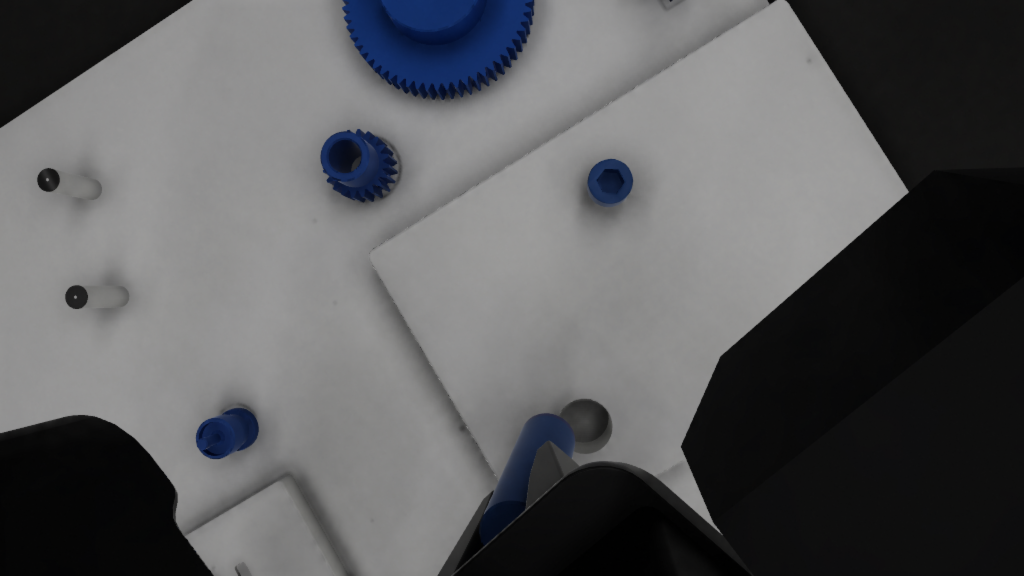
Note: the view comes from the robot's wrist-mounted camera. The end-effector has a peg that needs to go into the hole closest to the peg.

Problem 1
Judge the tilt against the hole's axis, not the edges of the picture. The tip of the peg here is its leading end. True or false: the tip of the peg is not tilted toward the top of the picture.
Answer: False

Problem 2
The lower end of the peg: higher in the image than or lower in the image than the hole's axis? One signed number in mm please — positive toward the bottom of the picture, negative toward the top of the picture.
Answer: 1.3

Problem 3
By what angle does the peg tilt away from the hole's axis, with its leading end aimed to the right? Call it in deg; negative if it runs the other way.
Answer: 7

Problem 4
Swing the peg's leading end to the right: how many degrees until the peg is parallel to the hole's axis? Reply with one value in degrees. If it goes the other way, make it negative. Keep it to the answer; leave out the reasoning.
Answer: -7

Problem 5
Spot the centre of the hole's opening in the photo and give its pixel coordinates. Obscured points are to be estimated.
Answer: (584, 426)

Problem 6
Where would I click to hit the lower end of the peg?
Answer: (548, 438)

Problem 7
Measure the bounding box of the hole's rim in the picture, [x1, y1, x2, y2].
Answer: [557, 399, 612, 453]

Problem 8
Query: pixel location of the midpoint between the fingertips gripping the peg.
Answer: (530, 485)

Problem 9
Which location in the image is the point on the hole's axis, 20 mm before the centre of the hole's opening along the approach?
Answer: (587, 442)

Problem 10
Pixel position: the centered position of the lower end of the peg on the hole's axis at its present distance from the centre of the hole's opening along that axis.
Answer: (585, 434)

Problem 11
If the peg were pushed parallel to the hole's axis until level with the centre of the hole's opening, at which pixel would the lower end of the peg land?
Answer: (548, 429)
